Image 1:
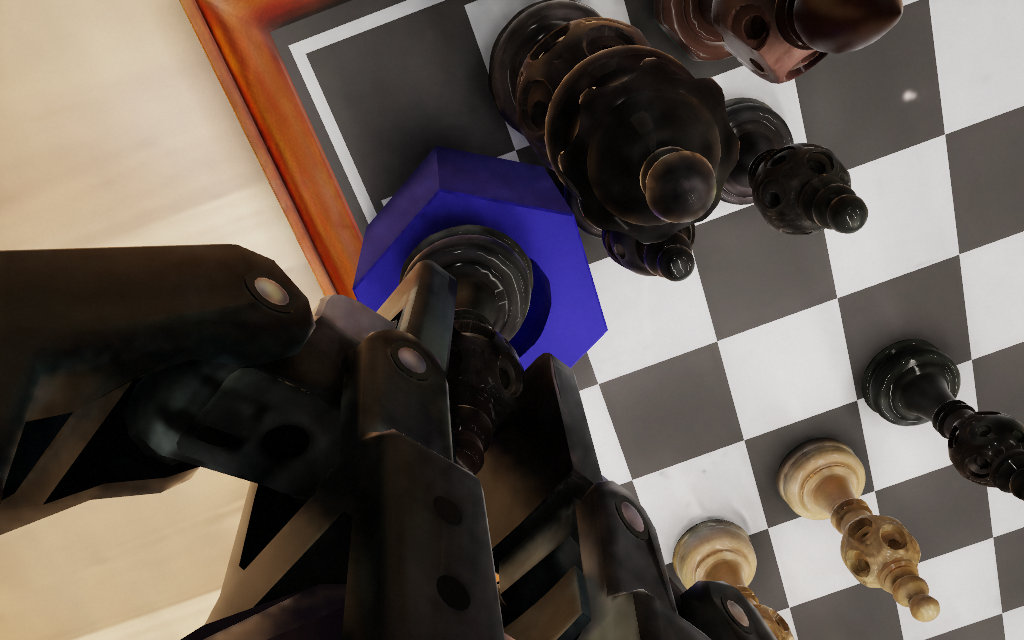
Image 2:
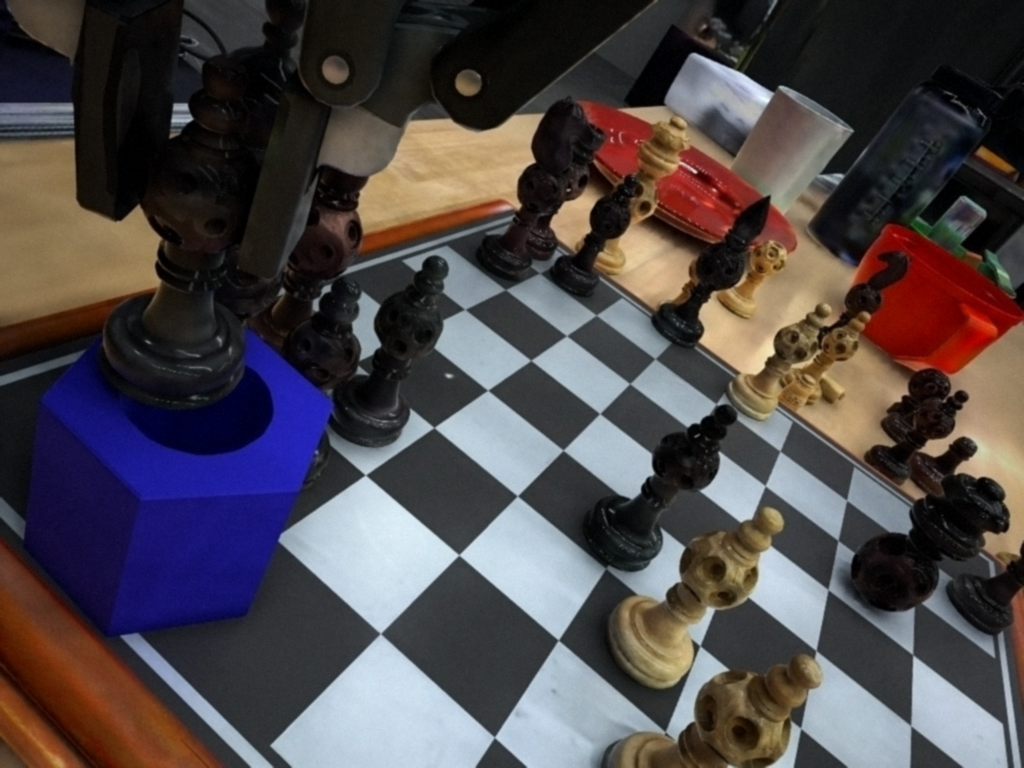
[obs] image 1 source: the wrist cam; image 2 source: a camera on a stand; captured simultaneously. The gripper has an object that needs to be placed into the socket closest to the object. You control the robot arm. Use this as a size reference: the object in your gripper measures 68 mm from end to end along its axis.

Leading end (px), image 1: (468, 287)
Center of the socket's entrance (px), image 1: (484, 311)
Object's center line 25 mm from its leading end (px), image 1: (466, 335)
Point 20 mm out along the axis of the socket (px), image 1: (490, 347)
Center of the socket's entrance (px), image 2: (204, 400)
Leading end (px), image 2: (177, 362)
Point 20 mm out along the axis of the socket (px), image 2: (223, 331)
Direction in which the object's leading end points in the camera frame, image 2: [-0.39, 0.70, 0.60]
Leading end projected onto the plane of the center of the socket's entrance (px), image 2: (173, 378)
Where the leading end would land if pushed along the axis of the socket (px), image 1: (467, 280)

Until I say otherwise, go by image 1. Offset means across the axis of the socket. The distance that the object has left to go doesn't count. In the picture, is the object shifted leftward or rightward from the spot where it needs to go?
It's shifted leftward.

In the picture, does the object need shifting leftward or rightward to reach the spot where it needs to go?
It needs shifting rightward.

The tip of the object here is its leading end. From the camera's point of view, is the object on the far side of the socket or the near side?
The near side

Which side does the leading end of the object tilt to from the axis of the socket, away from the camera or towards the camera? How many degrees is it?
0°

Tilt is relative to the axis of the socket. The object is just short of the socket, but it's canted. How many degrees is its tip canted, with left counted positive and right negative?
-4°

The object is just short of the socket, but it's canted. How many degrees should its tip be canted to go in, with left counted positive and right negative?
+4°
